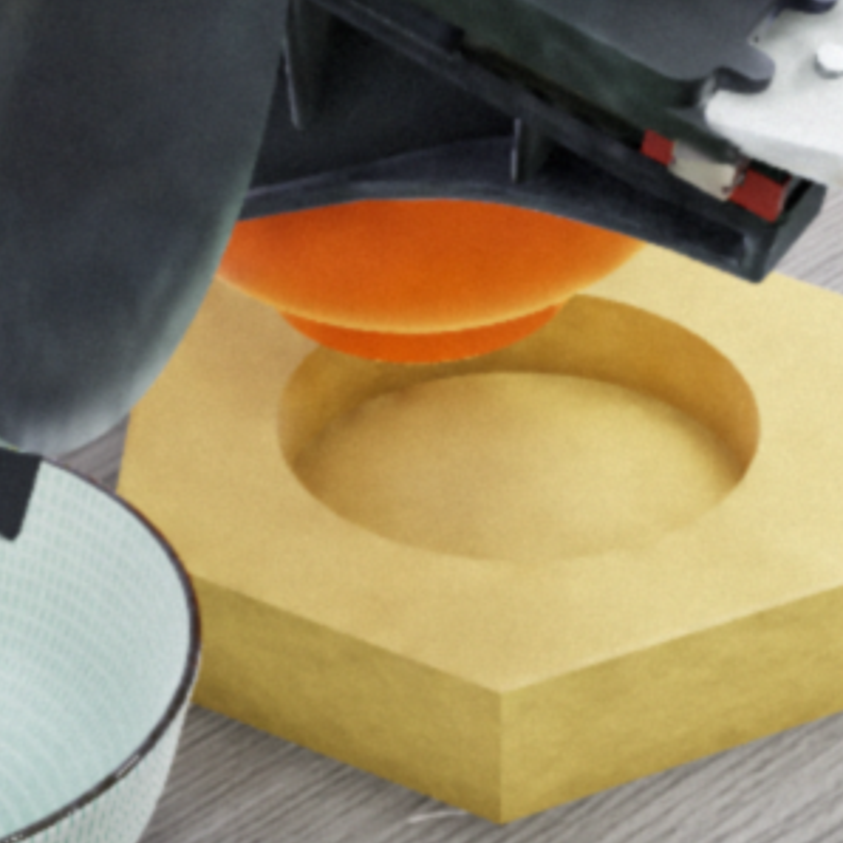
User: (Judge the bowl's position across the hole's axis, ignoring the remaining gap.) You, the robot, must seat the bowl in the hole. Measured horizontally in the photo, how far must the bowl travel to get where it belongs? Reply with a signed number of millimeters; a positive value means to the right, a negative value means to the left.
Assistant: +16 mm
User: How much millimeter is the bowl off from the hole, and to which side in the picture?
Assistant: 16 mm to the left
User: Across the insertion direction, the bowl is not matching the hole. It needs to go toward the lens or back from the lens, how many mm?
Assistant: Toward the lens, 11 mm.
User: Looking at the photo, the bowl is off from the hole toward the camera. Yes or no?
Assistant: No
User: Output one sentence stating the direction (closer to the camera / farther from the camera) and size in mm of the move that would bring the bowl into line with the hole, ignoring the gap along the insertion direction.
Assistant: Move it 11 mm closer to the camera.
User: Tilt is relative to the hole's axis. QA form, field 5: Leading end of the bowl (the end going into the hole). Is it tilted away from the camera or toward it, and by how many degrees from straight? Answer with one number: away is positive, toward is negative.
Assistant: 2°
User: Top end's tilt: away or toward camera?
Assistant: toward
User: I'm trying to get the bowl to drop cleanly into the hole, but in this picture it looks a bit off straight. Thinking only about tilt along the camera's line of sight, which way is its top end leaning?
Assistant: Toward the camera
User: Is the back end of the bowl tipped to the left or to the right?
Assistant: left
